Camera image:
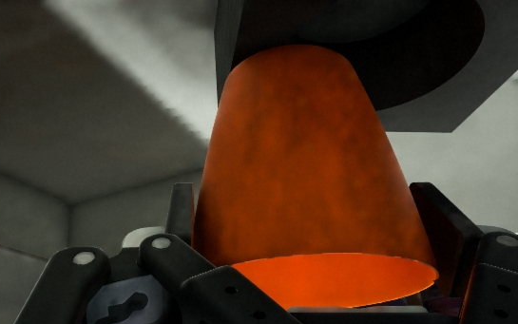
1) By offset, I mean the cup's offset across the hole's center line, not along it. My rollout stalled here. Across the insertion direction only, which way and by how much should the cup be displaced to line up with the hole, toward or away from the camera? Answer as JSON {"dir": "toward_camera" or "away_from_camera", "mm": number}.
{"dir": "toward_camera", "mm": 1.4}
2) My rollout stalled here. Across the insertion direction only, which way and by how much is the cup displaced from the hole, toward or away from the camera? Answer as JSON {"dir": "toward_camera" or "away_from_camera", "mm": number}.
{"dir": "away_from_camera", "mm": 1.4}
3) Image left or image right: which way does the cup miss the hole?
Image left
